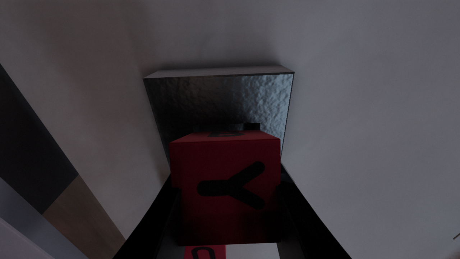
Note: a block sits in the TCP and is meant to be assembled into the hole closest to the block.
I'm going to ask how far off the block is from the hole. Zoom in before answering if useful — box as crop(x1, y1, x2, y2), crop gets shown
crop(100, 29, 330, 259)
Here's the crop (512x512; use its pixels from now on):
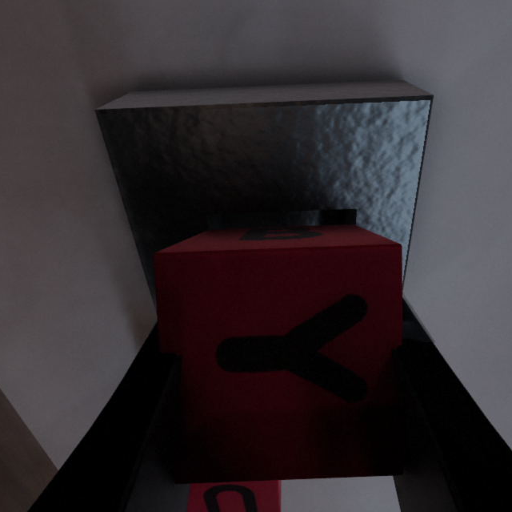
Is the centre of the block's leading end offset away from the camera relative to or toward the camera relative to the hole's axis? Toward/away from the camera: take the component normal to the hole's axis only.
away
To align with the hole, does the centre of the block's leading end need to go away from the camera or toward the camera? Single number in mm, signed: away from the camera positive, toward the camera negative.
-2.5
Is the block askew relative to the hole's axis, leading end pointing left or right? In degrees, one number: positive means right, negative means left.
+0.4
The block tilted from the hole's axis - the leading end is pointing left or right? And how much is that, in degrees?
right, 0.4°
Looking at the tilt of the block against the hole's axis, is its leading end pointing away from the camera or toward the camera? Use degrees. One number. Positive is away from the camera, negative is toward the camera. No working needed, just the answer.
+25.5
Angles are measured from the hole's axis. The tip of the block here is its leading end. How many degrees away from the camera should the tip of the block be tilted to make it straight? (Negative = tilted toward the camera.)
-25.5°
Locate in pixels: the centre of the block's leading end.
(284, 297)
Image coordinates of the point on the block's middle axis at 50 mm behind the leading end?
(283, 365)
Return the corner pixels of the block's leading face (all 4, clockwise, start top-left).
(208, 229), (354, 223), (357, 363), (216, 368)
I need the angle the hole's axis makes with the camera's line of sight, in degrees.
37.6°
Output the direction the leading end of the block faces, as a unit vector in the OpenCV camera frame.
[-0.01, -0.08, 1.00]
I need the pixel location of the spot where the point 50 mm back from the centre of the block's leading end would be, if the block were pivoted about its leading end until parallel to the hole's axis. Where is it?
(285, 447)
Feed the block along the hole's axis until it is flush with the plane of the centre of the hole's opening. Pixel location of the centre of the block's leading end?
(284, 276)
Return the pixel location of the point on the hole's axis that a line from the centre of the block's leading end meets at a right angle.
(284, 291)
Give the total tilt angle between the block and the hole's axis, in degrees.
25.5°
